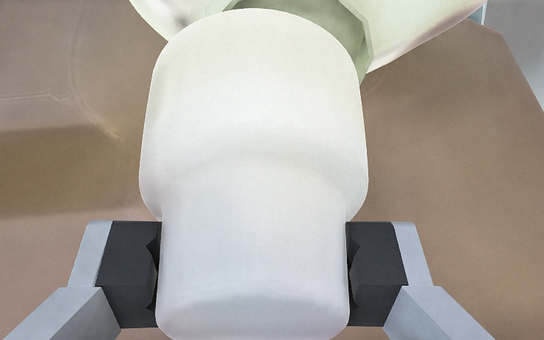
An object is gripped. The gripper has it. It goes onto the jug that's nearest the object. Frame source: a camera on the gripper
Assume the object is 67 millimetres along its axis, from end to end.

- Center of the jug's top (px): (287, 62)
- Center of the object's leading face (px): (256, 93)
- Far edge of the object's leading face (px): (262, 156)
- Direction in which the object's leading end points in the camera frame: [-0.02, -0.81, 0.59]
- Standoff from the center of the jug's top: 10 mm
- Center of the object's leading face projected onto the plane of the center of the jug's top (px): (255, 70)
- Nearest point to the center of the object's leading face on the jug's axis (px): (289, 86)

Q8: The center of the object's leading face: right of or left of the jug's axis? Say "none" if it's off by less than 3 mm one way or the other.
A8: Left

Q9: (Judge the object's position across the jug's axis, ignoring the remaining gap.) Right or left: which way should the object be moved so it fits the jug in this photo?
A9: right

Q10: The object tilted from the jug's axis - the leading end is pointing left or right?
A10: Right

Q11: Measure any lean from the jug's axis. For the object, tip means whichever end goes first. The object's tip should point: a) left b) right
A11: a

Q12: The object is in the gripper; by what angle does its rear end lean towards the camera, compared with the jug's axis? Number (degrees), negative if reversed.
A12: 0

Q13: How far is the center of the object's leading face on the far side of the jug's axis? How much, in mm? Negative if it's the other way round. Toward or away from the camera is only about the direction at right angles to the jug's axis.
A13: 2
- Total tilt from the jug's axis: 2 degrees
